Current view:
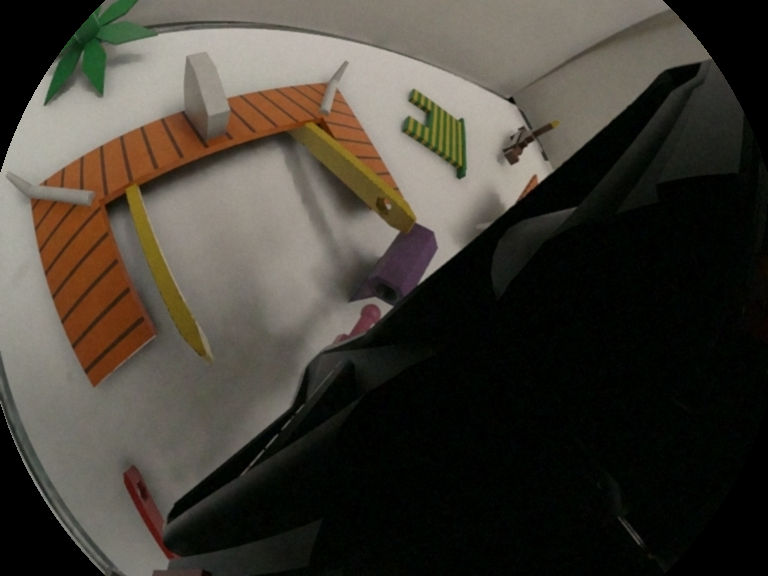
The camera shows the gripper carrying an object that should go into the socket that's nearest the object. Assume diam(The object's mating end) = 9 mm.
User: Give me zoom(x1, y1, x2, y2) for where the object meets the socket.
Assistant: zoom(340, 260, 440, 360)
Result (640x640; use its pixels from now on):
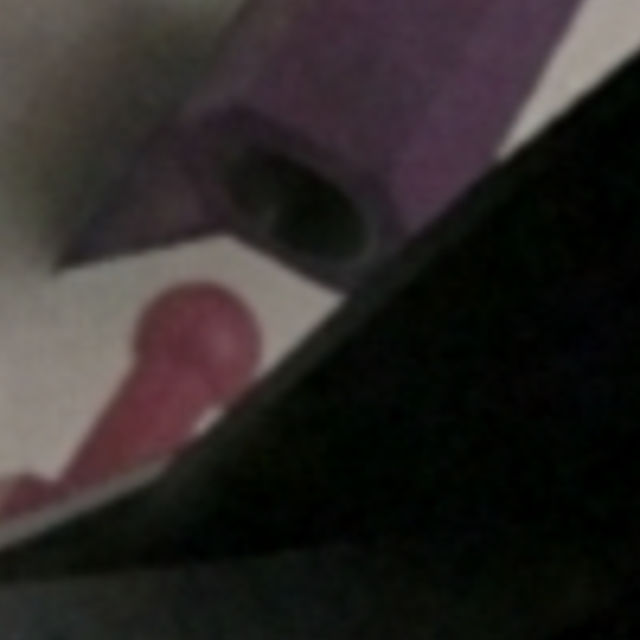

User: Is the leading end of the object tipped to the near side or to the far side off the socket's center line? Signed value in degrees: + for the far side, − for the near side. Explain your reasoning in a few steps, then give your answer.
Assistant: Leading end at [227, 298]
10 mm back along its center line: [156, 408]
If it were straight, that would be at [152, 415]
The difference has a component of 6.7 px to the near side
At about 5.3 px/mm, that's 6.7 / 5.3 = 1.3 mm
Its back end leans asin(1.3 / 10) = 7° that way, so its leading end points to the far side
=> 7

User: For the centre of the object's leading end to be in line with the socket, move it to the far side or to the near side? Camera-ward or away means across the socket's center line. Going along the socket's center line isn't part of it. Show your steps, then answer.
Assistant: Leading end at [227, 298], socket at [293, 205]
Gap along the axis ≈ 5.1 mm
Pushed straight in, it lands at [263, 242]
Its miss has a component of 46.7 px to the far side
Scale that way ≈ 6.86 px/mm
Offset = 46.7 / 6.86 = 6.8 mm
=> Near side

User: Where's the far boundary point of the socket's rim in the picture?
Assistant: [272, 238]

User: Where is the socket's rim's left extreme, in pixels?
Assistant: [221, 160]

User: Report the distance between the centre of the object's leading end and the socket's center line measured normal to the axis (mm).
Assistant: 6.8
